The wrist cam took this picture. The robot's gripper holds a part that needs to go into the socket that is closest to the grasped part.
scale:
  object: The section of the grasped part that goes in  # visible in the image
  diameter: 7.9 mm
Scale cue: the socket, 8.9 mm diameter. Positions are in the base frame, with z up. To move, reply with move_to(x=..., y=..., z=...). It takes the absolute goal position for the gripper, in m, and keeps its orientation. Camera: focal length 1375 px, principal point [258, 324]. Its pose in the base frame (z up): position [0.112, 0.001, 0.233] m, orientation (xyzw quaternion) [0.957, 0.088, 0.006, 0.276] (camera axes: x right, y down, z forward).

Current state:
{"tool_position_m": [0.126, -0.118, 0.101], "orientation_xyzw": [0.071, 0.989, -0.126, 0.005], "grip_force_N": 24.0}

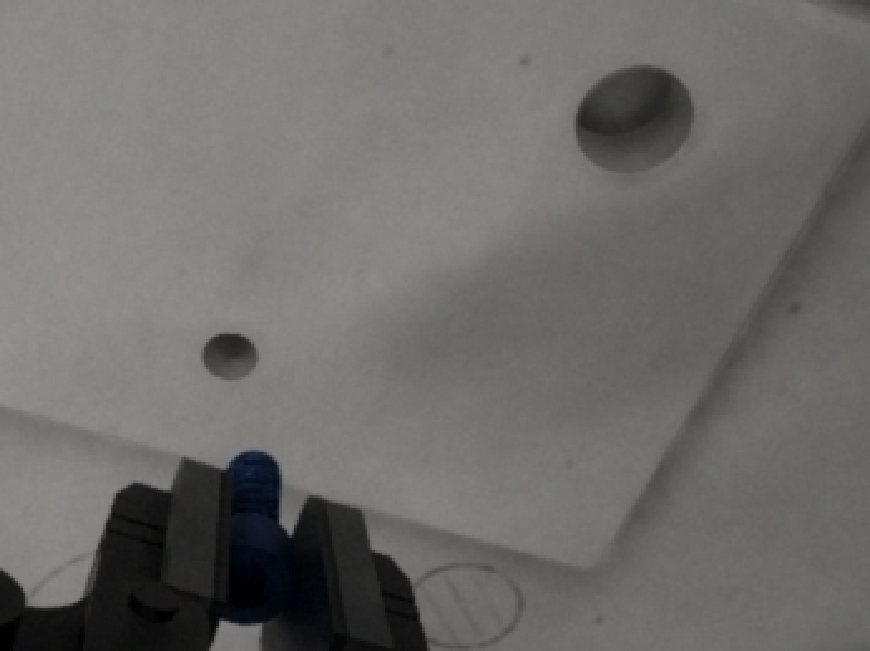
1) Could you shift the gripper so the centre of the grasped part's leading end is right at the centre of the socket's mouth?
move_to(x=0.121, y=-0.119, z=0.070)
